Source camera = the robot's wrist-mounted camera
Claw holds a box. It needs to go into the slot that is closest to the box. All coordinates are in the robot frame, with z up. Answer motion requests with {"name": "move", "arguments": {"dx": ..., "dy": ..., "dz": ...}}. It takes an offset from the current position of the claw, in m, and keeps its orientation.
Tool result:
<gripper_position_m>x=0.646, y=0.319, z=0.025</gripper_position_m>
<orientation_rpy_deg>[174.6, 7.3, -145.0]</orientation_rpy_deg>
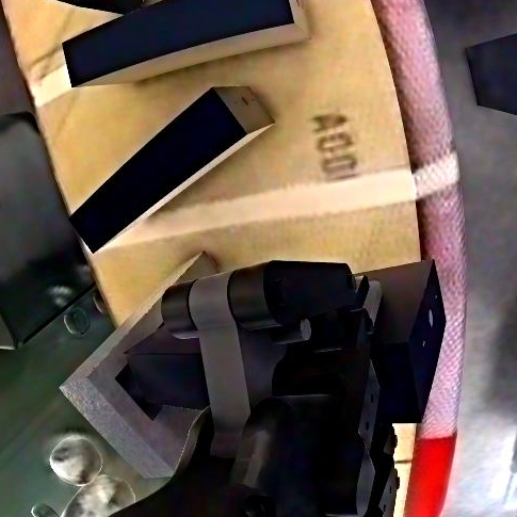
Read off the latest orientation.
[174.6, 7.3, -145.0]
